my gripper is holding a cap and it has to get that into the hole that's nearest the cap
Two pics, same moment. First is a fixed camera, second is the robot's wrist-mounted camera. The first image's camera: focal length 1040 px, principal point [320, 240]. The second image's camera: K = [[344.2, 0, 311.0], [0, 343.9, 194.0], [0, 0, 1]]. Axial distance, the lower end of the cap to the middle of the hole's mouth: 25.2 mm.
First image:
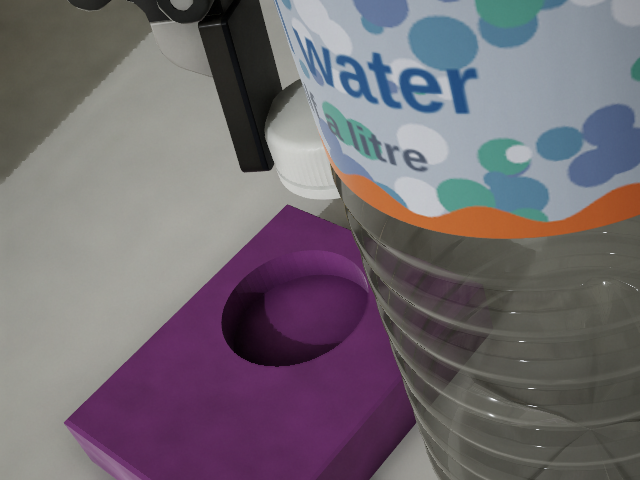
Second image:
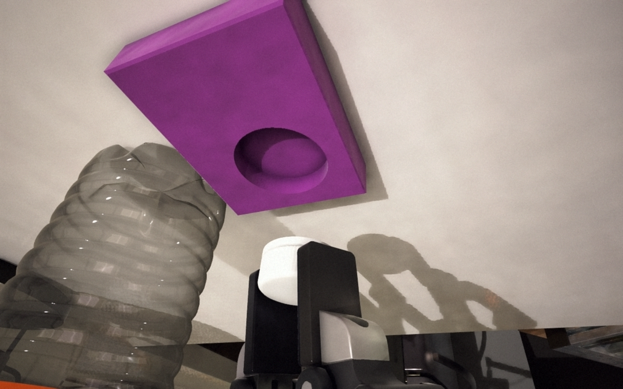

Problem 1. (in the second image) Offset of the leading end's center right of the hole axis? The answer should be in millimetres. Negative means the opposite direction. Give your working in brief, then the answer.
Leading end at [301, 256], hole at [280, 164]
Gap along the axis ≈ 25.2 mm
Pushed straight in, it lands at [307, 205]
Its miss has a component of 32.3 px right
Scale that way ≈ 2.42 px/mm
Offset = 32.3 / 2.42 = 13.3 mm
Final answer: 13.3

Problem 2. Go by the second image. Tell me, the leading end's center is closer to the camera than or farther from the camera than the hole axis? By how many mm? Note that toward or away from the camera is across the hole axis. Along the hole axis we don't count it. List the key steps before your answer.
The second image: leading end at [301, 256], hole at [280, 164]
The first image: leading end at [341, 155], hole at [294, 305]
Let g be the gap along the axis, d the offset away from the second image's camera, and s the offset to the right in the second image
s ≈ 13.3 mm
In the second image it looks 34.2 mm out along the axis: 0.74 g + 0.67 d - 0.05 s = 34.2
In the first image it looks 23.7 mm across the axis (right is positive): 1.0 d - 0.02 s = 23.7
Solving: g = 25.4 mm, d = 24.0 mm
Final answer: 24.0 mm farther

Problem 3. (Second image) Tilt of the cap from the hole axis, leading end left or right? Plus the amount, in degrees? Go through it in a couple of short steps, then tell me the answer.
Leading end at [301, 256]
10 mm back along its center line: [298, 280]
If it were straight, that would be at [298, 280]
The difference has a component of 0.2 px right
At about 2.64 px/mm, that's 0.2 / 2.64 = 0.1 mm
Its tail end leans asin(0.1 / 10) = 1° that way, so its leading end points left
Final answer: 1° left
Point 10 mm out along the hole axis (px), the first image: [281, 277]
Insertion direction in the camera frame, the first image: [0.26, 0.70, 0.67]
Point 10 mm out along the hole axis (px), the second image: [276, 183]
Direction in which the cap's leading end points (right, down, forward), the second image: [0.08, -0.78, 0.62]
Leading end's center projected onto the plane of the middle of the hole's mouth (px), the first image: [366, 231]

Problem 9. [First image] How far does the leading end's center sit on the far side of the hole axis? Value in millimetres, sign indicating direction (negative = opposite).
15.4

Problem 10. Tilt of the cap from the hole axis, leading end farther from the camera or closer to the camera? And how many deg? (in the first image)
0°
